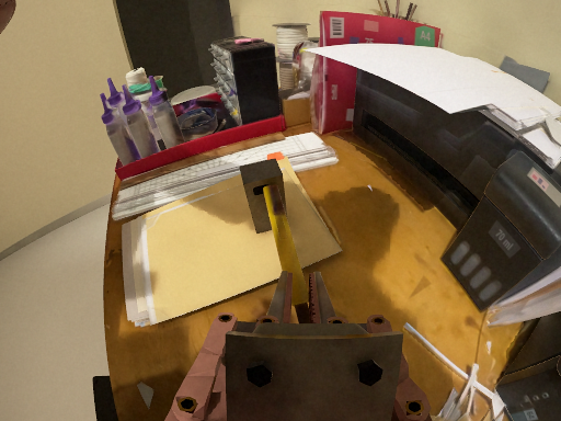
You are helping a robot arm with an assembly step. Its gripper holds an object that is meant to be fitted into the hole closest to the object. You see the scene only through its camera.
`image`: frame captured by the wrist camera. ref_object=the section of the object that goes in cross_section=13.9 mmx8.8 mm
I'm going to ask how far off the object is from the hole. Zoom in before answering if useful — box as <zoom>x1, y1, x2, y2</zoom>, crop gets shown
<zoom>230, 150, 340, 260</zoom>
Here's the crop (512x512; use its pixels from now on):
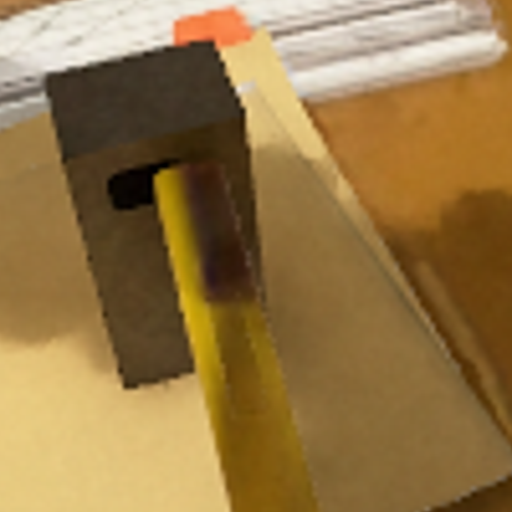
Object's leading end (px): [187, 173]
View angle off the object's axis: 46.8 deg
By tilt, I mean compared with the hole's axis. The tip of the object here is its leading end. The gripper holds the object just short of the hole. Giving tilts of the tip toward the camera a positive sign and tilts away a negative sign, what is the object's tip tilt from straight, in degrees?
+4.5°
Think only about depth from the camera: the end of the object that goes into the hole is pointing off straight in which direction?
Toward the camera
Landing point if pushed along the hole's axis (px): [185, 169]
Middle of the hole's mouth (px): [147, 185]
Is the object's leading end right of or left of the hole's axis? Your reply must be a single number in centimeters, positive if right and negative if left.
0.83
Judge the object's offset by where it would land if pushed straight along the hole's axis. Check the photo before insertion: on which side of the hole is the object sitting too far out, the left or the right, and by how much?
The right, 8.3 mm
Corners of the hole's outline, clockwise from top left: [104, 175], [181, 156], [188, 195], [113, 214]
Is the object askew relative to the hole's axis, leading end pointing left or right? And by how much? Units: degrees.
Right, 3.5 deg
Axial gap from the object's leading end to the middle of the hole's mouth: 0.12 cm
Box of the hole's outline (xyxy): [104, 156, 188, 214]
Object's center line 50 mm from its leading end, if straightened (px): [253, 361]
